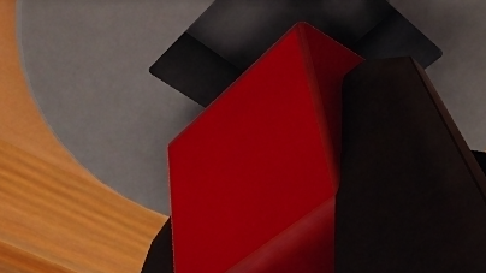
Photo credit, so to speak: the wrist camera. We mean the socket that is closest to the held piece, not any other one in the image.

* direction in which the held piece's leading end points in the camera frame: [-0.11, -0.79, 0.60]
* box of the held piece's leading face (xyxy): [165, 14, 442, 201]
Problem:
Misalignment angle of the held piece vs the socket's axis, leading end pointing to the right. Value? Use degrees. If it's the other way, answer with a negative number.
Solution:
-0.4
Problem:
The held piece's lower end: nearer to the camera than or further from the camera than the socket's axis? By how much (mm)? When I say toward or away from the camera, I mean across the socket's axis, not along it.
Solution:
5 mm further
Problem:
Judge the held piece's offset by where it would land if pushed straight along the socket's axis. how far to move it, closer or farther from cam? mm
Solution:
closer, 5 mm
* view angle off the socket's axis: 37.8°
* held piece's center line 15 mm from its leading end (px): (323, 206)
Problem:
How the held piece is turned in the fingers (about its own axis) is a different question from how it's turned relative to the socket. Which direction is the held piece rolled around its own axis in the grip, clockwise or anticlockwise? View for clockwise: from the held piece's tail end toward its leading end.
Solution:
anticlockwise
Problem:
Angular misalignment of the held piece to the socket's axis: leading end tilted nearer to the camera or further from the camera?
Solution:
nearer
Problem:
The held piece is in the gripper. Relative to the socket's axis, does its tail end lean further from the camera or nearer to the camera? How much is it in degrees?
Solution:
7.1° further
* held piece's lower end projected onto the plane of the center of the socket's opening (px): (297, 90)
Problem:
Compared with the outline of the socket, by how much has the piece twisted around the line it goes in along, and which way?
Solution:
Anticlockwise, 3.2°.
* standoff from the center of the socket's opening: 8 mm
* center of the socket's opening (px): (297, 62)
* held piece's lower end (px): (304, 122)
